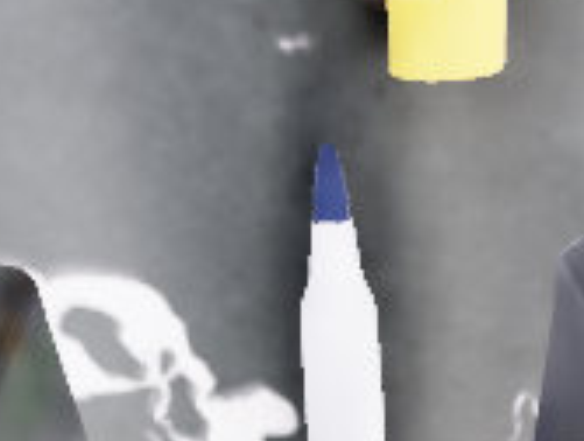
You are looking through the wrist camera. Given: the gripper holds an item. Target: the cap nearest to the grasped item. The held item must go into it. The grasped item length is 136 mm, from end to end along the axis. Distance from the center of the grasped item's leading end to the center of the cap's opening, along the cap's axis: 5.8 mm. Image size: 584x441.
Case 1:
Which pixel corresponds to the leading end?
(326, 142)
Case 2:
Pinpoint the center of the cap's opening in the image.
(446, 70)
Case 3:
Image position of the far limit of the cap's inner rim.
(444, 61)
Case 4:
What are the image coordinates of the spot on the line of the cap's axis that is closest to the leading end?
(447, 132)
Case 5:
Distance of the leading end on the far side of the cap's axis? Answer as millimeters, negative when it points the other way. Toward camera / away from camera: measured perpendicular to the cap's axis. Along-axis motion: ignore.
-1
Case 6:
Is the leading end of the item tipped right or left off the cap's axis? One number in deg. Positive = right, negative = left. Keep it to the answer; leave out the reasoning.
-1
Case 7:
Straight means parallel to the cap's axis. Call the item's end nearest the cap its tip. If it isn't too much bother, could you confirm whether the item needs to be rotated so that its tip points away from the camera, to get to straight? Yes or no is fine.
No
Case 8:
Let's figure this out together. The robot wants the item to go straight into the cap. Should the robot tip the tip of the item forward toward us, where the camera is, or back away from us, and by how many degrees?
Forward toward us, 6 degrees.
